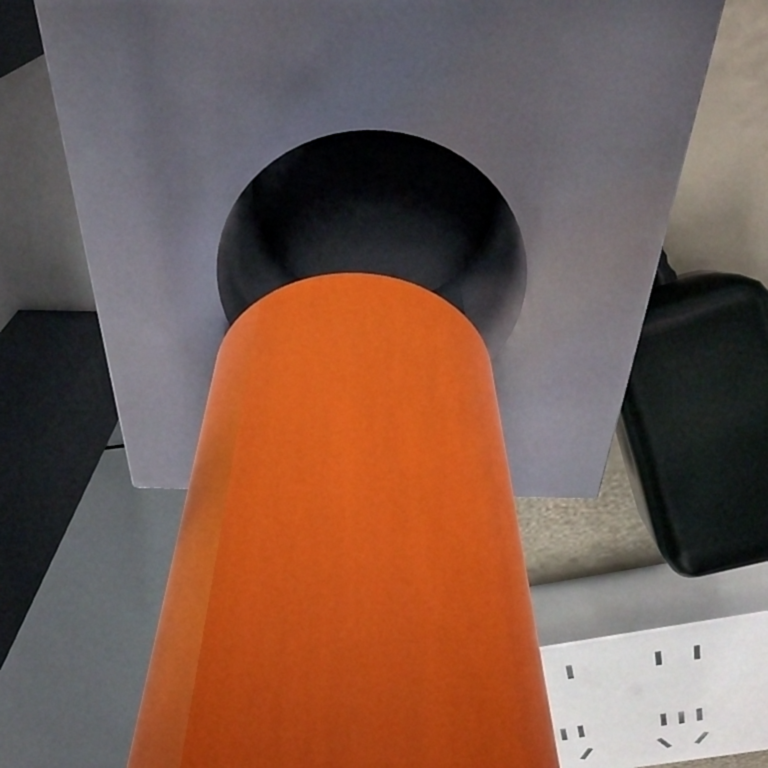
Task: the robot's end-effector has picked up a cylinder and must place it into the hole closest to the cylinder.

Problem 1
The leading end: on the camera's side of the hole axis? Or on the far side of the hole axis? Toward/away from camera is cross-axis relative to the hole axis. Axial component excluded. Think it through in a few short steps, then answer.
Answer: Leading end at [354, 383], hole at [371, 285]
Gap along the axis ≈ 5.0 mm
Pushed straight in, it lands at [355, 366]
Its miss has a component of 82.1 px away from the camera
Scale that way ≈ 5.25 px/mm
Offset = 82.1 / 5.25 = 15.6 mm
So: Far side
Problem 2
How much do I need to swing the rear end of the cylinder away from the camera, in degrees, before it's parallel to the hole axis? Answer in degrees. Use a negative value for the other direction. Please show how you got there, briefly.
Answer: Leading end at [354, 383]
50 mm back along its center line: [348, 672]
If it were straight, that would be at [342, 632]
The difference has a component of 44.8 px away from the camera
At about 5.5 px/mm, that's 44.8 / 5.5 = 8.1 mm
Its rear end leans asin(8.1 / 50) = 9° that way, so its leading end points towards the camera
So: -9
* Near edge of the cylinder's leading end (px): [357, 270]
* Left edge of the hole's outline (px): [215, 279]
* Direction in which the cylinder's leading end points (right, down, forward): [-0.01, -0.69, 0.73]
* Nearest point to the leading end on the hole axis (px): [371, 300]
